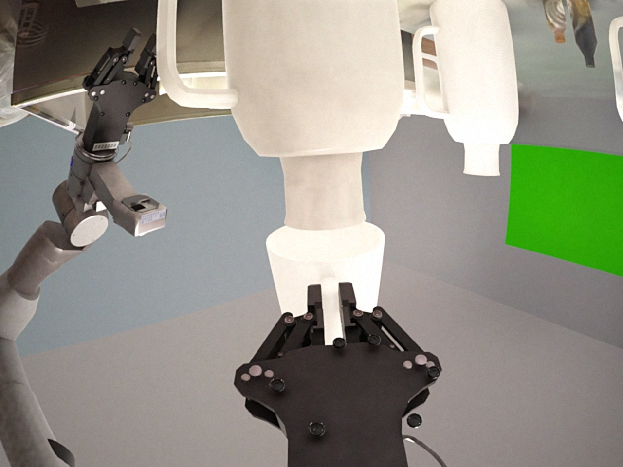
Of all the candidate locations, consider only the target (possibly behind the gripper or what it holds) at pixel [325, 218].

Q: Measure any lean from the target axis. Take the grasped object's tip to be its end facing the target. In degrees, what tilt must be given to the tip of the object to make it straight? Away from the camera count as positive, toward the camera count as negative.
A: +4°
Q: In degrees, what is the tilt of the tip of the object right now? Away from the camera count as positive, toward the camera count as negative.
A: -4°
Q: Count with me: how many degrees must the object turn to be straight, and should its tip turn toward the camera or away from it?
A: 4 degrees, away from the camera.
